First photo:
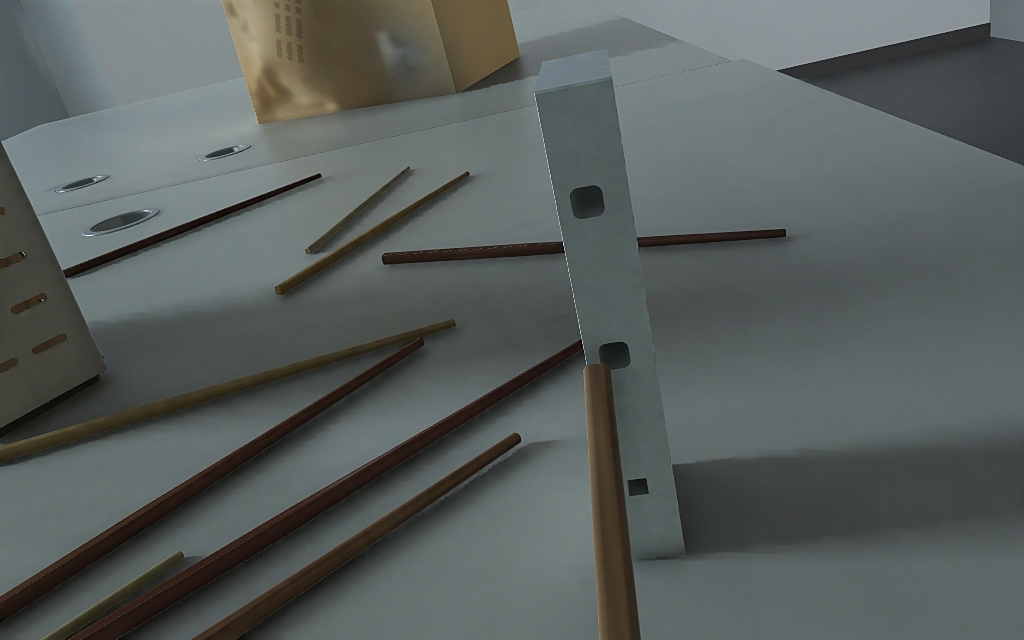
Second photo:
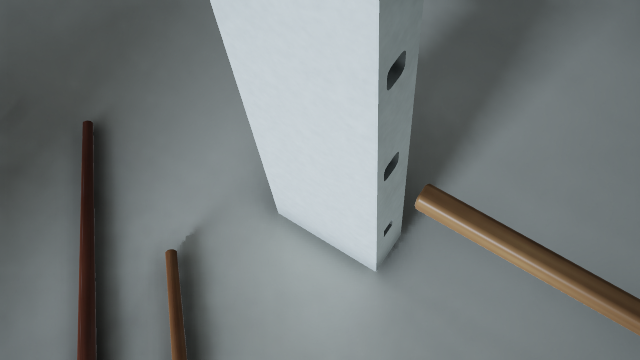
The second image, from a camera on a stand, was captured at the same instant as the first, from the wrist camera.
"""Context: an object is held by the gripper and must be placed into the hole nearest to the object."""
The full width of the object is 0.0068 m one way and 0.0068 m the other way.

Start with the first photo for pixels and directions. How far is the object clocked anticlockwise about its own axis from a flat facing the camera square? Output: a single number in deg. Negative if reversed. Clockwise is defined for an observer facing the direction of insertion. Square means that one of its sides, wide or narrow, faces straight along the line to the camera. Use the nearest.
3
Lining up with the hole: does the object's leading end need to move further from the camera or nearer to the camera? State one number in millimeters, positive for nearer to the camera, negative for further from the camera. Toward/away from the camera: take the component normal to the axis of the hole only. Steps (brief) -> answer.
The first photo: leading end at (597, 373), hole at (614, 355)
The second photo: leading end at (420, 194), hole at (391, 166)
Let g be the gap along the axis, d the offset away from the first photo's camera, and s the offset to the right in the first photo
s ≈ -4.5 mm
In the first photo it looks 4.1 mm out along the axis: 0.47 g + 0.88 d + 0.02 s = 4.1
In the second photo it looks 10.4 mm out along the axis: 0.97 g + 0.2 d + 0.13 s = 10.4
Solving: g = 11.6 mm, d = -1.4 mm
Final answer: -1.4
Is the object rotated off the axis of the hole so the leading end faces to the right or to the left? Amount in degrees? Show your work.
Leading end at (597, 373)
50 mm back along its center line: (609, 511)
If it were straight, that would be at (601, 497)
The difference has a component of 7.0 px to the right
At about 5.09 px/mm, that's 7.0 / 5.09 = 1.4 mm
Its back end leans asin(1.4 / 50) = 2° that way, so its leading end points to the left
Final answer: 2° left
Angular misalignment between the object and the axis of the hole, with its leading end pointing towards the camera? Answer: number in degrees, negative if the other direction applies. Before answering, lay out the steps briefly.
Leading end at (597, 373)
50 mm back along its center line: (609, 511)
If it were straight, that would be at (601, 497)
The difference has a component of 14.3 px further from the camera
At about 4.1 px/mm, that's 14.3 / 4.1 = 3.5 mm
Its back end leans asin(3.5 / 50) = 4° that way, so its leading end points nearer to the camera
Final answer: 4
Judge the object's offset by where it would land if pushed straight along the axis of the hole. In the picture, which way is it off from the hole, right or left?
left
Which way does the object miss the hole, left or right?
left
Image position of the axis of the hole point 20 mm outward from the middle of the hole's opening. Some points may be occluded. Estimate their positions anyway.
(617, 394)
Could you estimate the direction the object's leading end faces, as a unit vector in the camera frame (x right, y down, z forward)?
[0.04, -0.49, 0.87]
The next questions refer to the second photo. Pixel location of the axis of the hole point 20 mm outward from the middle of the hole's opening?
(455, 200)
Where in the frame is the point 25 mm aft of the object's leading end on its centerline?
(505, 242)
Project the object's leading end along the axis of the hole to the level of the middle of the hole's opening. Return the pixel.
(383, 174)
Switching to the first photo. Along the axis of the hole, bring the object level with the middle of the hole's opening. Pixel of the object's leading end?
(596, 352)
